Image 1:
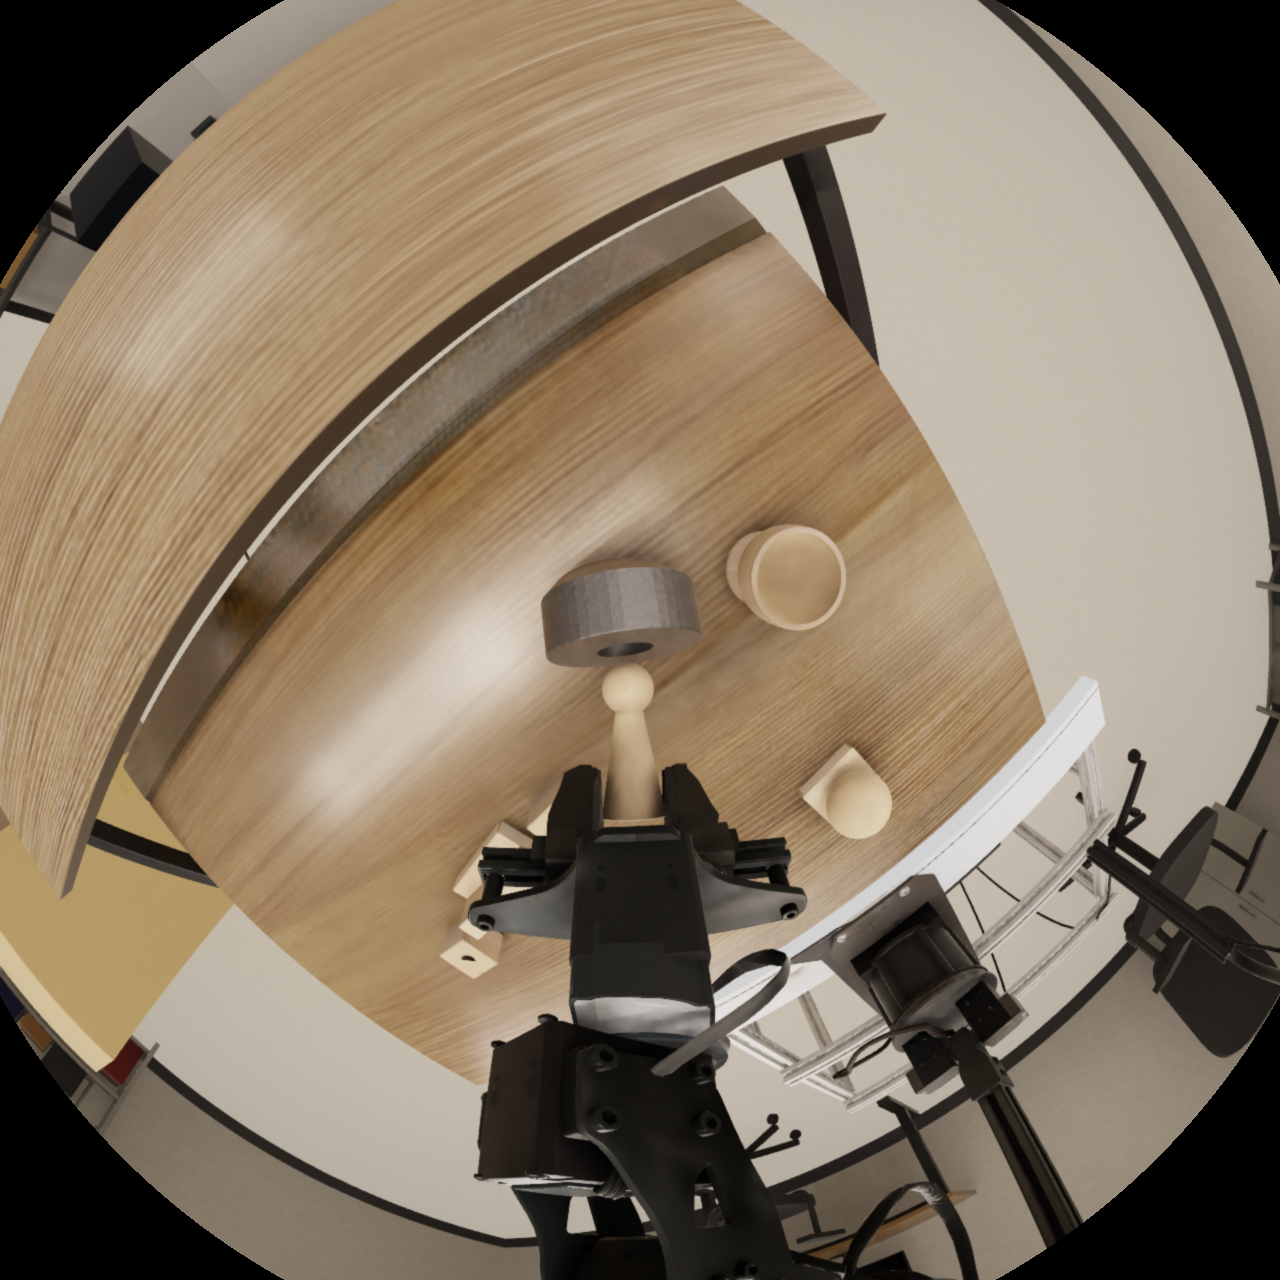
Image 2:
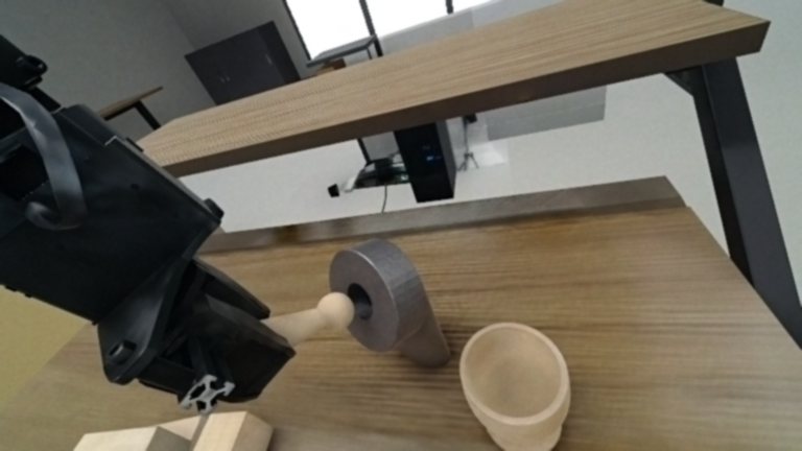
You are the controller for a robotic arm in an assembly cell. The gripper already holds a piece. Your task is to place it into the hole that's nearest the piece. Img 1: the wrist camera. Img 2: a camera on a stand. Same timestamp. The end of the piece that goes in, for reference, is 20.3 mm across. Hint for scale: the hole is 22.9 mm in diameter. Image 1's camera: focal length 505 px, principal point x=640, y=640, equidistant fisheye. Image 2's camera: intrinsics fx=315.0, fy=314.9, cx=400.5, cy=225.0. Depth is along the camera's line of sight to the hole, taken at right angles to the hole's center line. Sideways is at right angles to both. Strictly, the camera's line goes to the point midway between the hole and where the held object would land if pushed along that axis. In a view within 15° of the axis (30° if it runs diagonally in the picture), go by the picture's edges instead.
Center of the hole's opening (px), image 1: x=625, y=650
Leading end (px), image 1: x=626, y=663
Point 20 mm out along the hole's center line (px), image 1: x=632, y=699
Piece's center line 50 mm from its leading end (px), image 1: x=632, y=790
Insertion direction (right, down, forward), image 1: [-0.14, -0.96, 0.23]
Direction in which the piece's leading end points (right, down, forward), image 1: [-0.05, -0.97, 0.24]
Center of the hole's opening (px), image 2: x=359, y=301
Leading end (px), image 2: x=351, y=304
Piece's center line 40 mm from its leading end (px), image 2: x=280, y=334
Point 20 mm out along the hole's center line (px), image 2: x=330, y=317
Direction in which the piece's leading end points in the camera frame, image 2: [0.77, -0.21, 0.60]
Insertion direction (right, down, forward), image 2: [0.70, -0.25, 0.67]
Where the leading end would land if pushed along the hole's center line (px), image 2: x=359, y=300
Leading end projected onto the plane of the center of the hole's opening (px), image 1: x=624, y=649
